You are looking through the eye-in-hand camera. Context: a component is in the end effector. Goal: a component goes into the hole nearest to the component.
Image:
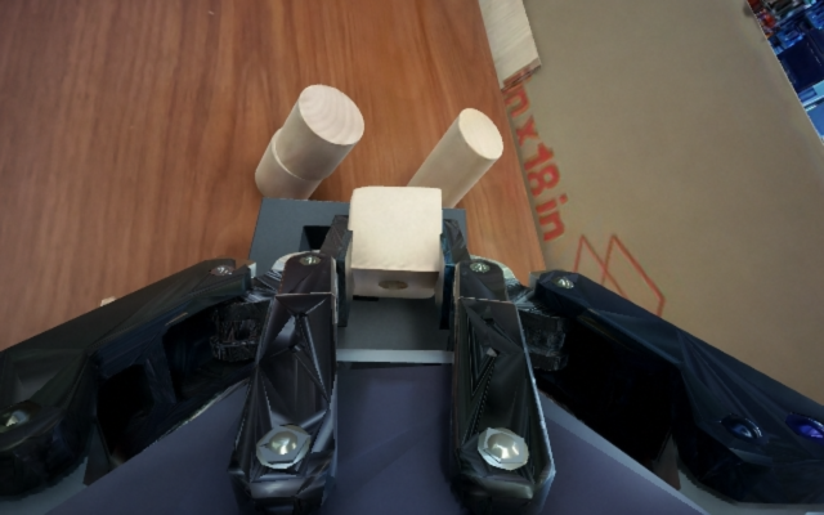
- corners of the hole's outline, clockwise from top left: (303, 223), (383, 227), (378, 301), (290, 297)
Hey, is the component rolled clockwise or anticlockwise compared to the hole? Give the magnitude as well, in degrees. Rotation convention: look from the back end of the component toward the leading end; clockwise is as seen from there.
0 deg
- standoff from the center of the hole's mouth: 2.7 mm
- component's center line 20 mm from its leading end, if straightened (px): (395, 232)
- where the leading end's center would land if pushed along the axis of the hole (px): (393, 263)
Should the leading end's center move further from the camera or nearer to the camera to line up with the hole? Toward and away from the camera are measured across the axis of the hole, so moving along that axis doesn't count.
further
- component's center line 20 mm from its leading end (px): (394, 238)
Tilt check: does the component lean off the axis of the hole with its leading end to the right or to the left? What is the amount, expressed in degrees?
right, 1 deg
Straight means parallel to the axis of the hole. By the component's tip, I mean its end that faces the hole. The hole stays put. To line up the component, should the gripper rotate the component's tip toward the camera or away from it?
Rotate the tip 7° toward the camera.
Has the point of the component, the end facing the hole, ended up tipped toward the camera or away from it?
Away from it
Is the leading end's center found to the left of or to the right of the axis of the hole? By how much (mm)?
right, 20.2 mm
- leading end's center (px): (393, 260)
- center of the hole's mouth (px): (339, 260)
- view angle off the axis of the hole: 28 deg
